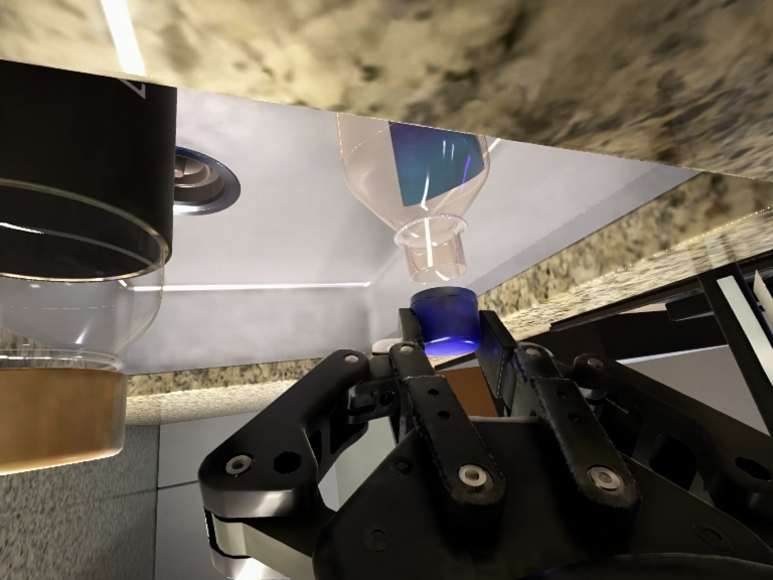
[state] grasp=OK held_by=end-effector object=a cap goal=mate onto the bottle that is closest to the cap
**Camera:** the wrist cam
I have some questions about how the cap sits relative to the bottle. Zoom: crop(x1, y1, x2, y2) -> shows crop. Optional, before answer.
crop(360, 230, 520, 390)
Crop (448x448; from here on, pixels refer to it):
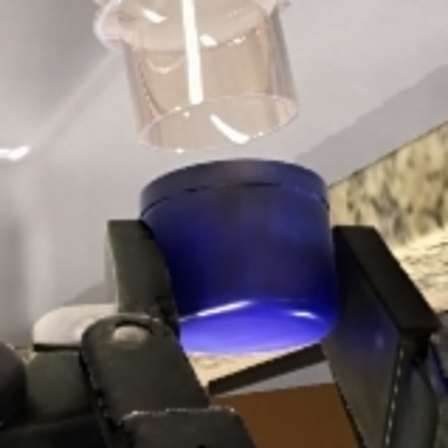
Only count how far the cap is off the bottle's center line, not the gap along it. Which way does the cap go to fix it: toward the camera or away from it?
Toward the camera, 12.9 mm.
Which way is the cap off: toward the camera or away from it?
Away from the camera, 12.9 mm.
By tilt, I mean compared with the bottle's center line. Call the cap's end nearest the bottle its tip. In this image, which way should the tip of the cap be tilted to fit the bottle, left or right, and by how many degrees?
Left, 6.1 degrees
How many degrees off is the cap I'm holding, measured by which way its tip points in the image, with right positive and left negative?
6.1°
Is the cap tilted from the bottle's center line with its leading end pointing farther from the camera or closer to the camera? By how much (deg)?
7.4° farther
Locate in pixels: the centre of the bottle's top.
(218, 124)
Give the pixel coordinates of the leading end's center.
(231, 195)
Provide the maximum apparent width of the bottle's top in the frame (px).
164
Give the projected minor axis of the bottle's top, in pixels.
51
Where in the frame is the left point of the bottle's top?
(137, 140)
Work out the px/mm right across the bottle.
6.6
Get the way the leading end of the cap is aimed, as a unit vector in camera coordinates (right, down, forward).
[-0.01, -0.92, 0.40]
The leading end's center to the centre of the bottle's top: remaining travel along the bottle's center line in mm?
8.2 mm
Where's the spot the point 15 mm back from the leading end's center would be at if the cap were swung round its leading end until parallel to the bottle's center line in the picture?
(248, 285)
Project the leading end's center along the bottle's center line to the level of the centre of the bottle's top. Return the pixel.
(222, 148)
